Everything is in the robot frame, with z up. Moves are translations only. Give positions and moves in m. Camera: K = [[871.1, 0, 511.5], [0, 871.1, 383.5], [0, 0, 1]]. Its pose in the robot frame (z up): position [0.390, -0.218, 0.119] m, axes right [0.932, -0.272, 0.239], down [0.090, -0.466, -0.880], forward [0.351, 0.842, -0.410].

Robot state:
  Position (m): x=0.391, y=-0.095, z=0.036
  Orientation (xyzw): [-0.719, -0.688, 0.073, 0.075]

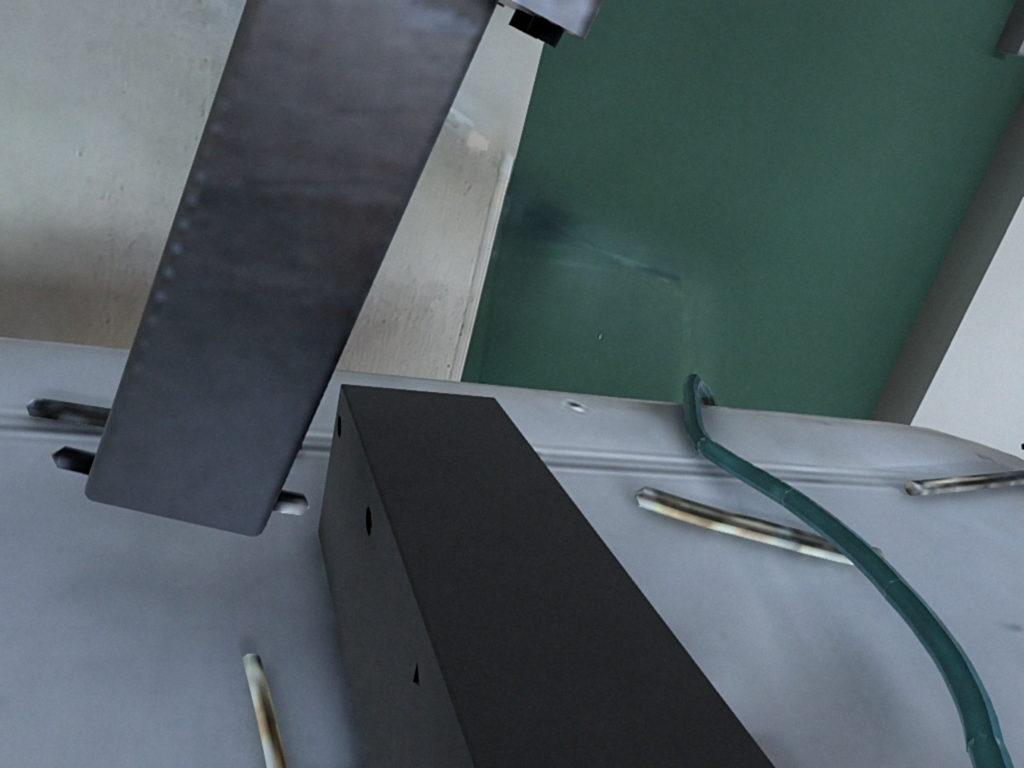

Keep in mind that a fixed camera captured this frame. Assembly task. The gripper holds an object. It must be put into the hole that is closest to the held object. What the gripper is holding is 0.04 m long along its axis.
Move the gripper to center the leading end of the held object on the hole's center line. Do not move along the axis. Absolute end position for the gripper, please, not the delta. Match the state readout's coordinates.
x=0.391, y=-0.099, z=0.036
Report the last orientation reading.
[-0.719, -0.688, 0.073, 0.075]
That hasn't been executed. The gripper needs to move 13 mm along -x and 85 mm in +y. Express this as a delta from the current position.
x=-0.013, y=0.085, z=0.000
